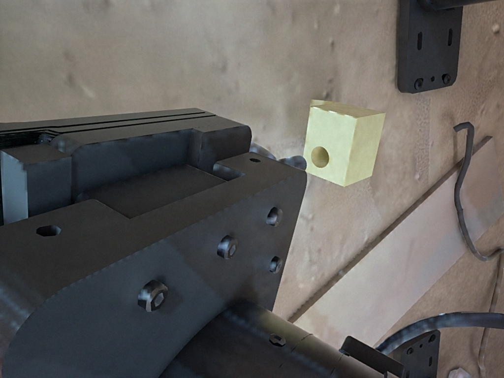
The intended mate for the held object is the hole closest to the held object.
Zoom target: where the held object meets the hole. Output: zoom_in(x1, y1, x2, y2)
zoom_in(250, 110, 350, 210)
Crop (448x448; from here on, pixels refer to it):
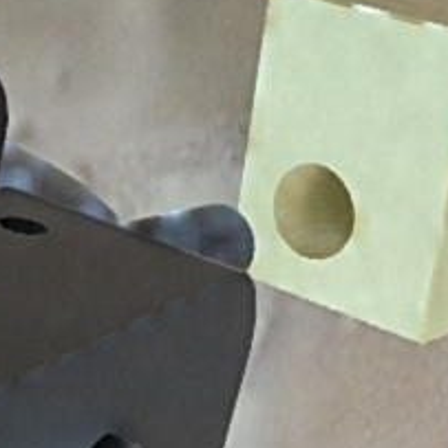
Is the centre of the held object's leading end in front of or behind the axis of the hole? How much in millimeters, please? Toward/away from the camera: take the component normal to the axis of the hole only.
behind, 0.3 mm
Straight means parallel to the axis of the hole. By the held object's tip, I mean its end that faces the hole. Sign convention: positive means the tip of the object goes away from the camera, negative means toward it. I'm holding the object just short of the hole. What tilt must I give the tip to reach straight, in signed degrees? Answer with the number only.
-9
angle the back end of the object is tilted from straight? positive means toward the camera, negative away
+9°
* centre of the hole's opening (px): (313, 211)
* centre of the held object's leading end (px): (221, 242)
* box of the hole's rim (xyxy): [272, 163, 354, 260]
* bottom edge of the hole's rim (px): (326, 259)
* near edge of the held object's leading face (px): (256, 232)
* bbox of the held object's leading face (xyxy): [186, 202, 258, 282]
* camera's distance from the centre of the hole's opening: 26.4 cm
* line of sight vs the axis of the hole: 37°
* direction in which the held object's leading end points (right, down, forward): [0.59, -0.22, 0.78]
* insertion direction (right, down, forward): [0.71, -0.22, 0.67]
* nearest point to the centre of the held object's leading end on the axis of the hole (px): (221, 237)
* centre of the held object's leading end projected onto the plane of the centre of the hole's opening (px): (312, 216)
